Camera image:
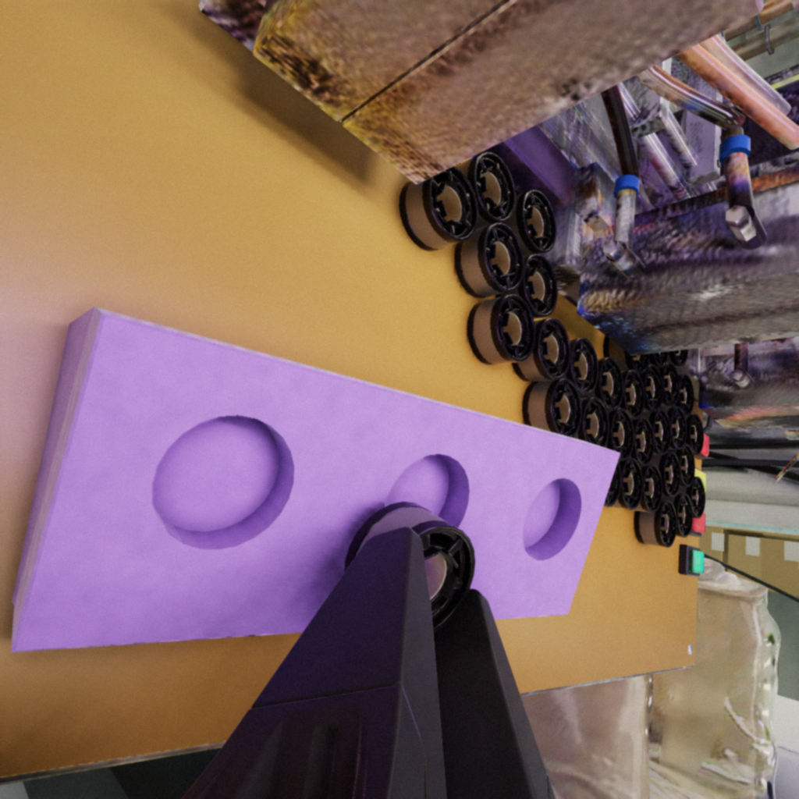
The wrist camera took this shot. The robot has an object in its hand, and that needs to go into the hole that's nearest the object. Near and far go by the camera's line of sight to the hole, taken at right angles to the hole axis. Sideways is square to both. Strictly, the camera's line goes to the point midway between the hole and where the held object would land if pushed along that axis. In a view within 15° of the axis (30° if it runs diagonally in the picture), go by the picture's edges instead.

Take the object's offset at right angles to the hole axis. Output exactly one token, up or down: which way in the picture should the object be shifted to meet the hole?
up
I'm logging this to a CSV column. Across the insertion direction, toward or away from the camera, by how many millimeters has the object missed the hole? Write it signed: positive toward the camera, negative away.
5.9
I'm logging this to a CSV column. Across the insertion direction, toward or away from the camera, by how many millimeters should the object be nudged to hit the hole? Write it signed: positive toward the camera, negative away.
-5.9
